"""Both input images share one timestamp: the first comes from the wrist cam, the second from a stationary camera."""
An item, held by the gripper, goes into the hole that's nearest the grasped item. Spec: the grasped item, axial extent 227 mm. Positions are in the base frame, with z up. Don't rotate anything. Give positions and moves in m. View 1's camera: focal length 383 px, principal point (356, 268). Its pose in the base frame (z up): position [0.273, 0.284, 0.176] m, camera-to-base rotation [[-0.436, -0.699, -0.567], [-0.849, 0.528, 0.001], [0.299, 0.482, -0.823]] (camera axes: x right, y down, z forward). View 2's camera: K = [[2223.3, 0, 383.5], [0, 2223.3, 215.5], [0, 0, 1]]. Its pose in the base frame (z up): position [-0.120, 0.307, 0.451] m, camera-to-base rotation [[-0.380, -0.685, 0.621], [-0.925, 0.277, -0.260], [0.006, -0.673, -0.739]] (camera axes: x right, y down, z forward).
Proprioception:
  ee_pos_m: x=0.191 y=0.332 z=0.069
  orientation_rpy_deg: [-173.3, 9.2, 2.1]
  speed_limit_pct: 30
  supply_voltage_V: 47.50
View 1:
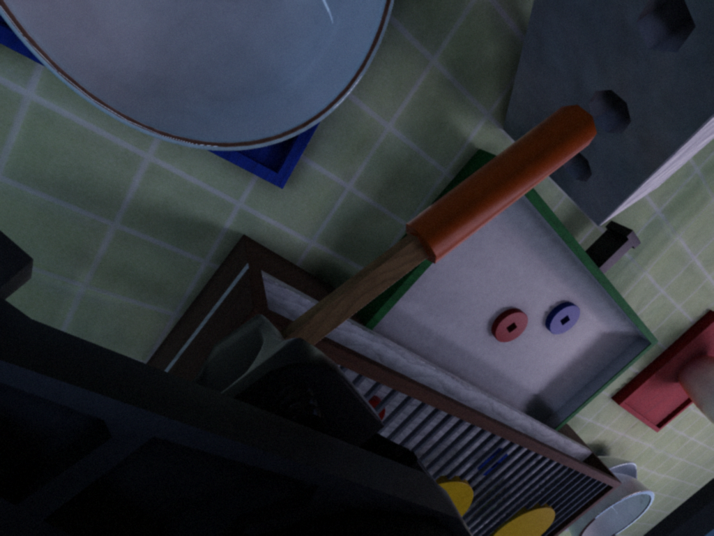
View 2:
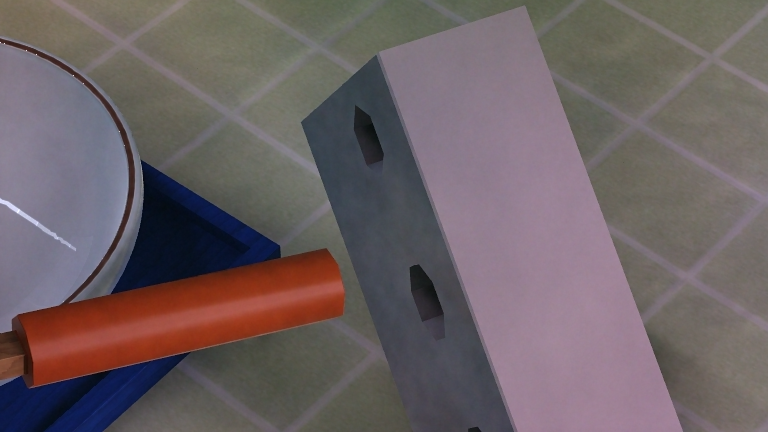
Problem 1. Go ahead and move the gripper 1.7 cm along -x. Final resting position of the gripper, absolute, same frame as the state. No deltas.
x=0.174 y=0.332 z=0.069

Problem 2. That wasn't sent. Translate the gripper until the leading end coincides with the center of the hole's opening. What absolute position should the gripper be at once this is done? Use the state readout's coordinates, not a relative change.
x=0.183 y=0.311 z=0.062
